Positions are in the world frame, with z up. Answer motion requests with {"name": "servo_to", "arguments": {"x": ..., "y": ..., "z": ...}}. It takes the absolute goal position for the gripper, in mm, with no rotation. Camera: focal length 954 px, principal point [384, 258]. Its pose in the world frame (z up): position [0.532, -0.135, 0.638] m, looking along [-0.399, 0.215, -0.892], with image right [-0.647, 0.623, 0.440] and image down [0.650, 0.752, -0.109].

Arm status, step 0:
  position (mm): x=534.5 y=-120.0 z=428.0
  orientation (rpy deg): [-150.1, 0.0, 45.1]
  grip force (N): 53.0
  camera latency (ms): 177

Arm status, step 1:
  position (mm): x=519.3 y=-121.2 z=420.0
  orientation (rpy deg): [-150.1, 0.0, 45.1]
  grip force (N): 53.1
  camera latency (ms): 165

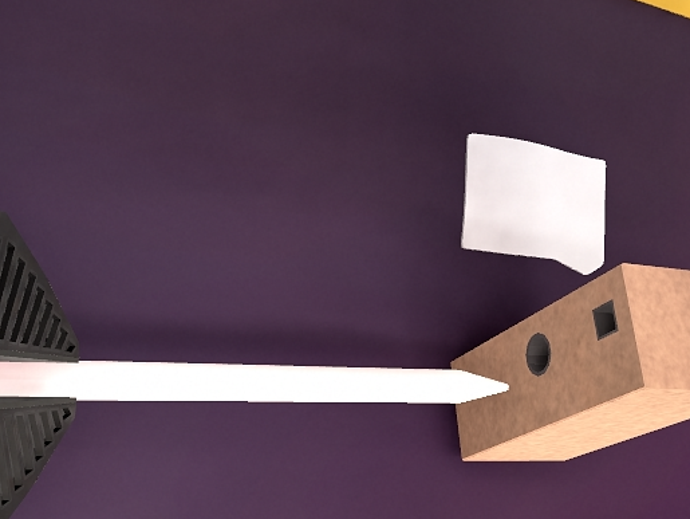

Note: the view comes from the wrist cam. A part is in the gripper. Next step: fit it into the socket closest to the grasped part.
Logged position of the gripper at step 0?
x=534.5 y=-120.0 z=428.0
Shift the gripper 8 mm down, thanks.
{"name": "servo_to", "arguments": {"x": 519.3, "y": -121.2, "z": 412.0}}
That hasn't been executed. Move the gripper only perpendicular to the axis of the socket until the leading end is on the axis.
{"name": "servo_to", "arguments": {"x": 512.6, "y": -127.7, "z": 419.6}}
